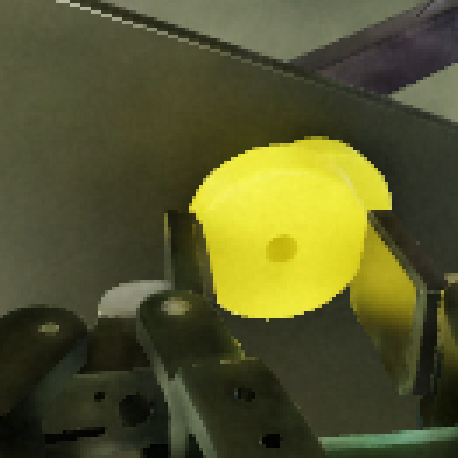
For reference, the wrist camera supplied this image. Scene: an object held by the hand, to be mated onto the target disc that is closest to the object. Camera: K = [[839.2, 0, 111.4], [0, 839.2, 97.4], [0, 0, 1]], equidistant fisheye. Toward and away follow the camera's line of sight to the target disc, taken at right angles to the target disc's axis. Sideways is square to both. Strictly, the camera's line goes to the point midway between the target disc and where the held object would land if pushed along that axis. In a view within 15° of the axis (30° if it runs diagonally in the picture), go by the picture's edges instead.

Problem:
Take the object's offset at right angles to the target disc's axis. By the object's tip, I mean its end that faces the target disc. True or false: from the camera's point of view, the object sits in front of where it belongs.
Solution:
True
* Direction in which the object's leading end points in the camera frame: [-0.01, -0.41, 0.91]
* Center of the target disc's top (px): (321, 229)
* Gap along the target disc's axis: 6.9 mm
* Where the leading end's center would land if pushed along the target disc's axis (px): (261, 206)
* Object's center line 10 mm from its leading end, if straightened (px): (289, 242)
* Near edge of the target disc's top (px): (279, 176)
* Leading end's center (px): (272, 220)
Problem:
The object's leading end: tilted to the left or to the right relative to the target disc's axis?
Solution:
Right
